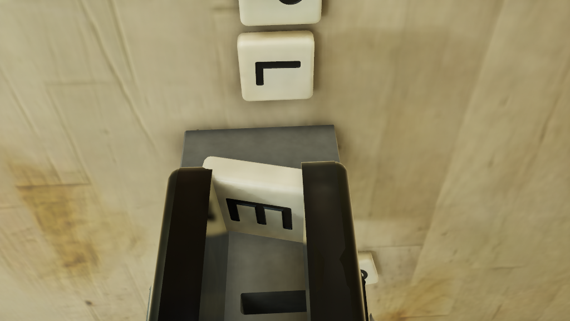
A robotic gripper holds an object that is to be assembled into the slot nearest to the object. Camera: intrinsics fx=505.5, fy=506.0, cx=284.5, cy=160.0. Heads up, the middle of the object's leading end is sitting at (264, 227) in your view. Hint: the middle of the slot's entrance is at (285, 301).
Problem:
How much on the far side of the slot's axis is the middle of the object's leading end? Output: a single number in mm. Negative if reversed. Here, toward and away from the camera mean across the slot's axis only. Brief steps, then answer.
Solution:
Leading end at (264, 227), slot at (285, 301)
Gap along the axis ≈ 23.3 mm
Pushed straight in, it lands at (269, 289)
Its miss has a component of 13.5 px to the far side
Scale that way ≈ 4.12 px/mm
Offset = 13.5 / 4.12 = 3.3 mm
Final answer: 3.3
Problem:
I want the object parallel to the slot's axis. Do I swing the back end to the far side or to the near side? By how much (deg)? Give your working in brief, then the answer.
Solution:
If it were straight, the object would be seen about 36° from end-on
It's seen about 27° from end-on
Its back end leans 36 - 27 = 9° to the near side, so its leading end points to the far side
Final answer: 9° to the far side
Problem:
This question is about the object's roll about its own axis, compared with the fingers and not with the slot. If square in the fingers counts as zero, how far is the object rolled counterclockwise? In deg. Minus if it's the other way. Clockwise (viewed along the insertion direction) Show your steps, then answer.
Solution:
Across its leading end, its midline runs from (216, 219) to (313, 235)
Square in the fingers, that would run from (214, 229) to (314, 225)
So it's rolled about 12° clockwise
Final answer: -12
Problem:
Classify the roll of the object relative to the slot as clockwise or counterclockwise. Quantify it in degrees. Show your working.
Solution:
Across its leading end, its midline runs from (216, 219) to (313, 235)
Matched to the slot, that would run from (214, 230) to (314, 224)
So it's rolled about 13° clockwise
Final answer: 13° clockwise
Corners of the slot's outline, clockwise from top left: (240, 293), (329, 288), (331, 310), (240, 315)
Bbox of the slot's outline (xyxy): [240, 288, 331, 315]
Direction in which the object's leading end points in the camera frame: [0.03, 0.56, 0.83]
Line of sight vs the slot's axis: 28°
